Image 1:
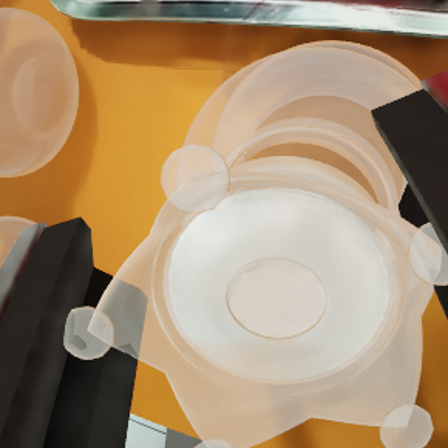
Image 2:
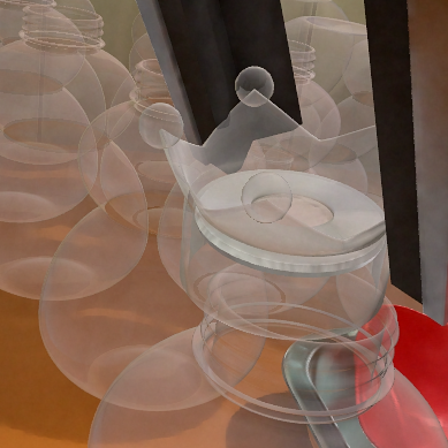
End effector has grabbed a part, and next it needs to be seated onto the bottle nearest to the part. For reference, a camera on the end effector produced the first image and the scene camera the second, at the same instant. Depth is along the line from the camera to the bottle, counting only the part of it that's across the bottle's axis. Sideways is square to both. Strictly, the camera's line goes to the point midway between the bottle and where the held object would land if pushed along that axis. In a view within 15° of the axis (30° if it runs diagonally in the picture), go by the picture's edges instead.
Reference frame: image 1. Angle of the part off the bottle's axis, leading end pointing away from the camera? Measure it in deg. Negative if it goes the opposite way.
-2
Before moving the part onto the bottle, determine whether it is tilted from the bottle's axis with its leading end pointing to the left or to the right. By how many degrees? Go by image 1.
left, 8°
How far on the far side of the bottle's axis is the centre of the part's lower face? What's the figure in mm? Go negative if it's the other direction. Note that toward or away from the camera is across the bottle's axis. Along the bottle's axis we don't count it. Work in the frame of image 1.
5
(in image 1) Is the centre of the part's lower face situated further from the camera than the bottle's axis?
yes
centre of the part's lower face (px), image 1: (283, 260)
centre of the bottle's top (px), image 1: (293, 230)
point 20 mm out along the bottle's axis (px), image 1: (271, 269)
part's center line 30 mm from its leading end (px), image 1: (264, 364)
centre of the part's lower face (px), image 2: (282, 278)
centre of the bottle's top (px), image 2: (303, 296)
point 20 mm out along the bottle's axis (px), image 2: (323, 199)
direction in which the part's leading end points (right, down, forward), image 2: [-0.12, 0.83, 0.54]
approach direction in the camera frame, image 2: [-0.17, 0.89, 0.42]
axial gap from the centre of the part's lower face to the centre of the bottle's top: 4 mm
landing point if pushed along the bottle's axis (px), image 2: (279, 294)
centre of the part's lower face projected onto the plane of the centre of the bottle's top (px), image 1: (286, 253)
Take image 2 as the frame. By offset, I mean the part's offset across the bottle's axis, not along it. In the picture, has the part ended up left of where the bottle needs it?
Yes
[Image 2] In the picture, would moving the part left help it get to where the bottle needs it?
No
